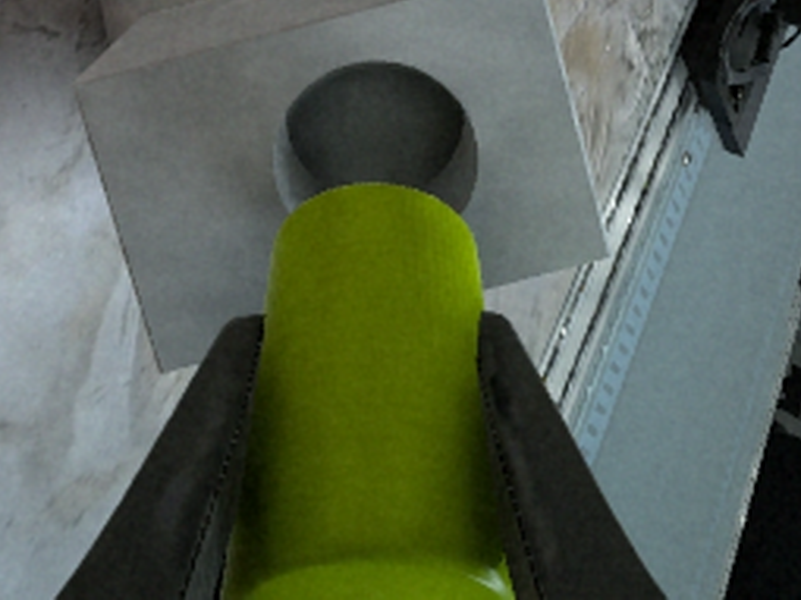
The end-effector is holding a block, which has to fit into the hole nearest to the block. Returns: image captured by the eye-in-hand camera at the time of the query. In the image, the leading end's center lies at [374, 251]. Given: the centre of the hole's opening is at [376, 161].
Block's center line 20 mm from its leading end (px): [373, 414]
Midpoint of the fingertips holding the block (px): [374, 346]
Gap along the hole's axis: 11 mm
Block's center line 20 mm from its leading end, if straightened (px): [376, 365]
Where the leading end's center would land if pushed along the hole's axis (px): [373, 205]

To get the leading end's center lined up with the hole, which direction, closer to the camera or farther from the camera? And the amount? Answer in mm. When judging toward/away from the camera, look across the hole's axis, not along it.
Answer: 7 mm closer

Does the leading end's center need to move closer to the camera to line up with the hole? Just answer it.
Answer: Yes

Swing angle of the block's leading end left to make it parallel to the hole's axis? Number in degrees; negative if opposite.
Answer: +1

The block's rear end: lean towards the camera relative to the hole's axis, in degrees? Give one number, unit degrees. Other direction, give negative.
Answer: -20

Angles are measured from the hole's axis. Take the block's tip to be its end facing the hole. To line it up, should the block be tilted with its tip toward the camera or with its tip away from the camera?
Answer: Tilt it 20° with its tip away from the camera.

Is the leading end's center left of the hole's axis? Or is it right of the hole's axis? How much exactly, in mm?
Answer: 1 mm left
